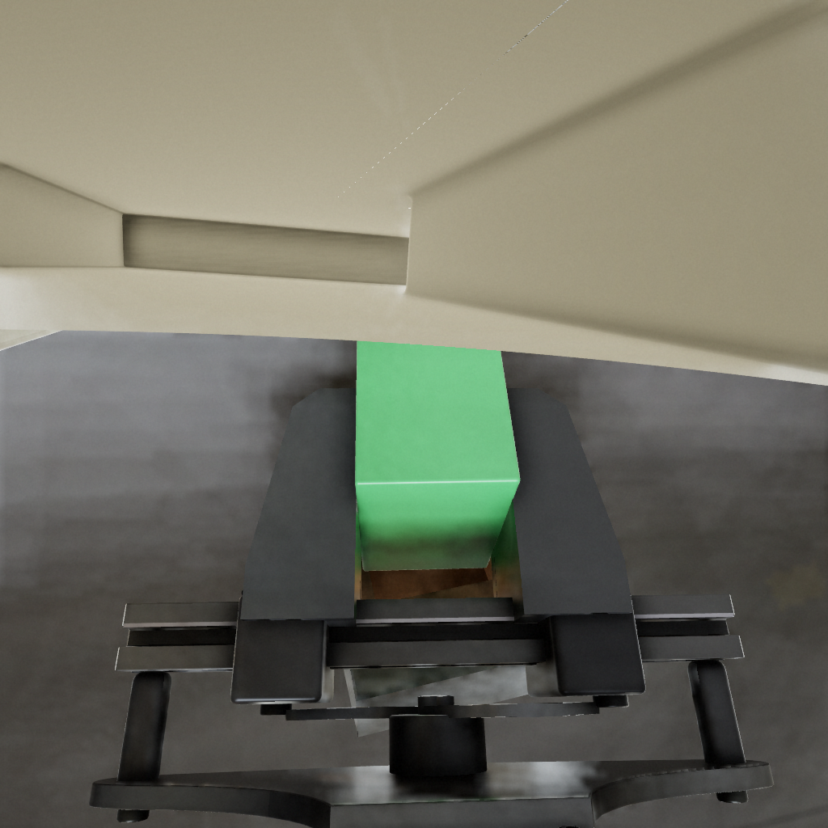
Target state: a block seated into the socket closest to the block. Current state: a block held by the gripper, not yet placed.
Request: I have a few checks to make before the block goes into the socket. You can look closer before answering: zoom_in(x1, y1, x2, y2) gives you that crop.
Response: zoom_in(230, 270, 670, 710)
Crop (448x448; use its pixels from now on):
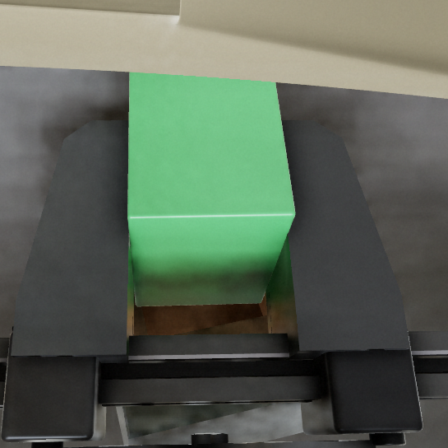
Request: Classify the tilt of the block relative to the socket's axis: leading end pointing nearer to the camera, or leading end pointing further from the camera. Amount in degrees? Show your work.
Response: If it were straight, the block would be seen about 35° from end-on
It's seen about 27° from end-on
Its back end leans 35 - 27 = 8° nearer to the camera, so its leading end points further from the camera
Answer: further, 8°
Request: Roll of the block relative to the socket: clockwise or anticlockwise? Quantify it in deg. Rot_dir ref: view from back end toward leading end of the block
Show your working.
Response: Across its leading end, its midline runs from [135, 222] to [252, 220]
Matched to the socket, that would run from [136, 232] to [250, 210]
So it's rolled about 11° clockwise
Answer: clockwise, 11°
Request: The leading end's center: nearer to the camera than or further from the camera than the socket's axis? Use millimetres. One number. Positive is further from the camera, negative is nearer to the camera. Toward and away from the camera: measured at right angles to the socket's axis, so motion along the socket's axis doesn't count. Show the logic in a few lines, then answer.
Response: Leading end at [194, 221], socket at [192, 245]
Gap along the axis ≈ 13.1 mm
Pushed straight in, it lands at [191, 254]
Its miss has a component of 8.8 px nearer to the camera
Scale that way ≈ 3.63 px/mm
Offset = 8.8 / 3.63 = 2.4 mm
Answer: -2.4
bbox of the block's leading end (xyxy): [135, 148, 261, 307]
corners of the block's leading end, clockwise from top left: [136, 149], [244, 148], [261, 304], [135, 307]
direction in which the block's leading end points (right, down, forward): [-0.04, 0.56, 0.83]
